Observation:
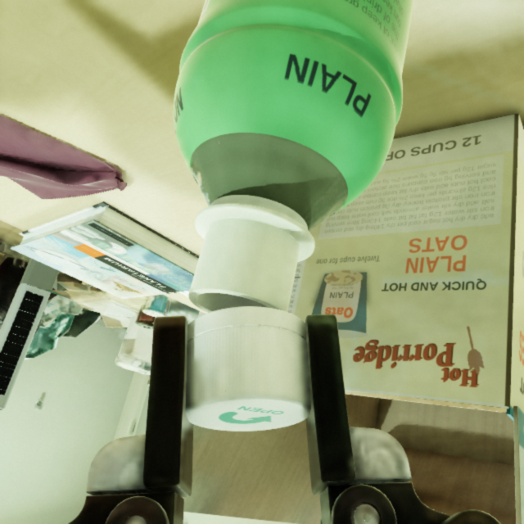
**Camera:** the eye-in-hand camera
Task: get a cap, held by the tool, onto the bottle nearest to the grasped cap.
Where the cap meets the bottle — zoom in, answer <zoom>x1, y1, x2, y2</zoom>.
<zoom>180, 220, 410, 450</zoom>
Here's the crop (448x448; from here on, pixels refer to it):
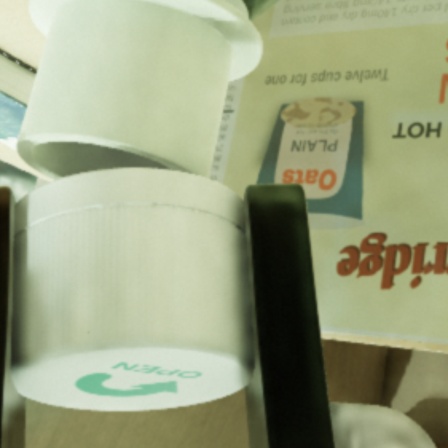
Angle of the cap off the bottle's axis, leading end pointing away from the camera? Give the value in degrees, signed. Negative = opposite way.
11
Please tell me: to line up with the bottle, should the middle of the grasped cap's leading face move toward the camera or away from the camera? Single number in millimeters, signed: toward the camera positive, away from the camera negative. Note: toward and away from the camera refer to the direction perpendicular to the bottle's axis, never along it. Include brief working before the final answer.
Leading end at (129, 220), bottle at (110, 173)
Gap along the axis ≈ 5.0 mm
Pushed straight on, it lands at (138, 183)
Its miss has a component of 3.7 px away from the camera
Scale that way ≈ 2.12 px/mm
Offset = 3.7 / 2.12 = 1.7 mm
So: 1.7
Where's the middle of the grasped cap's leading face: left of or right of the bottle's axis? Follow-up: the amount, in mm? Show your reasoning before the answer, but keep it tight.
Leading end at (129, 220), bottle at (110, 173)
Gap along the axis ≈ 5.0 mm
Pushed straight on, it lands at (138, 183)
Its miss has a component of 29.0 px right
Scale that way ≈ 7.69 px/mm
Offset = 29.0 / 7.69 = 3.8 mm
So: 3.8 mm right
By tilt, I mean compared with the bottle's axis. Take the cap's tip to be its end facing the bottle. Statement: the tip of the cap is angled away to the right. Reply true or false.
false
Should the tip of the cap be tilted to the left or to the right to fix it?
The tip should be tilted to the right.
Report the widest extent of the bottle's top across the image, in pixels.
194
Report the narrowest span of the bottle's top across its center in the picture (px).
54
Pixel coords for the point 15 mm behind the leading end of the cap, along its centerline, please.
(131, 335)
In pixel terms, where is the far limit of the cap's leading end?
(122, 263)
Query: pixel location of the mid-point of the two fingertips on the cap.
(129, 212)
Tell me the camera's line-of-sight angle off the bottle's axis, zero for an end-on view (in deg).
74
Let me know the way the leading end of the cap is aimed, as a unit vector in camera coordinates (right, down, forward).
[-0.03, -0.85, 0.52]
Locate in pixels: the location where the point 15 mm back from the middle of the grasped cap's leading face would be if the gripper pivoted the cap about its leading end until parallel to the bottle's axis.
(102, 336)
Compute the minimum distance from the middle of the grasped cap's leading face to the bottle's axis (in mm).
4.2
